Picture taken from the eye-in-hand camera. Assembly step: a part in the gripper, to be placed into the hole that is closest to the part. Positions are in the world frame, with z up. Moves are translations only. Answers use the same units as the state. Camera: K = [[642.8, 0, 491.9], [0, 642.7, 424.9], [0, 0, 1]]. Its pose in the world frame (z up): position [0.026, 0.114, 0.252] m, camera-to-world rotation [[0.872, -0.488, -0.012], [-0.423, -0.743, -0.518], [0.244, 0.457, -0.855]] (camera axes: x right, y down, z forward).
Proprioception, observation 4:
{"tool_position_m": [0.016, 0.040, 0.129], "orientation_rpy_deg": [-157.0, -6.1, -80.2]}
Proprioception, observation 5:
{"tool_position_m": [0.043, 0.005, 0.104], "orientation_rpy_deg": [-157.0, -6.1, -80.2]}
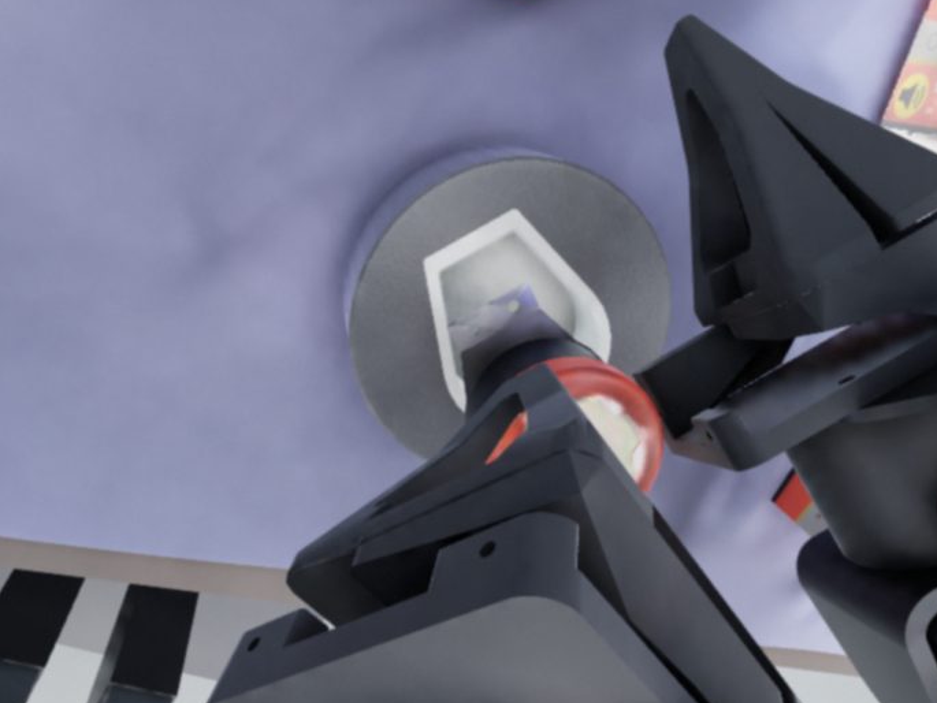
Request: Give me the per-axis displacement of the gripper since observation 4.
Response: [0.027, -0.035, -0.025]
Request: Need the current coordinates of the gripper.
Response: [0.043, 0.005, 0.104]
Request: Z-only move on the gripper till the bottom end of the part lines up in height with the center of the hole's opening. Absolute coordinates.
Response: [0.043, 0.005, 0.074]
